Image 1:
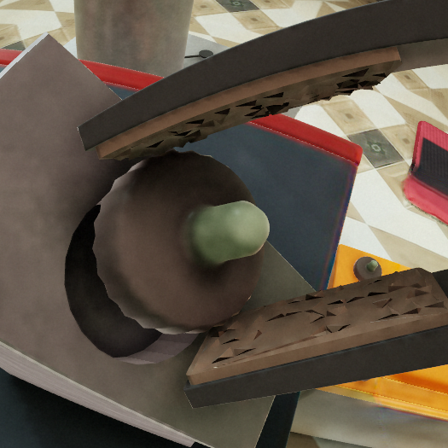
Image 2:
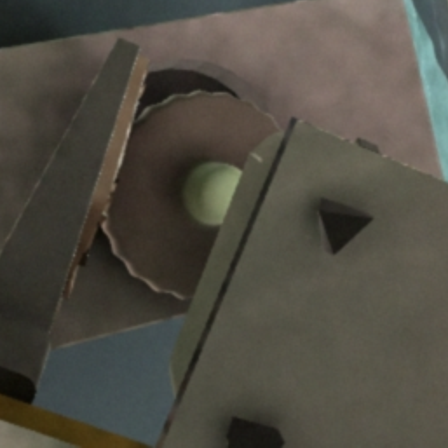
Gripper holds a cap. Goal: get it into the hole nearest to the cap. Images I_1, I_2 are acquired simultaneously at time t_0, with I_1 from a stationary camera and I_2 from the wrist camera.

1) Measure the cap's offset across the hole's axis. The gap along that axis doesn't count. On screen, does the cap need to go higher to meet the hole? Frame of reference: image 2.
Yes
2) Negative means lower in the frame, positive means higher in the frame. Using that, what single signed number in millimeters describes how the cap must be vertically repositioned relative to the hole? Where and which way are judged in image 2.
+6.4 mm
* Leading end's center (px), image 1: (172, 244)
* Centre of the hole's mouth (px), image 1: (148, 275)
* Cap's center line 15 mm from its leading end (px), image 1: (218, 233)
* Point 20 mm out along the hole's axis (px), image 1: (206, 267)
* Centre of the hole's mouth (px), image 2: (185, 157)
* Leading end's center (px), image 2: (198, 192)
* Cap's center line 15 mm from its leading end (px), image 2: (214, 193)
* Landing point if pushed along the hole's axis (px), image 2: (194, 192)
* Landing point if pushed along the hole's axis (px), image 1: (161, 247)
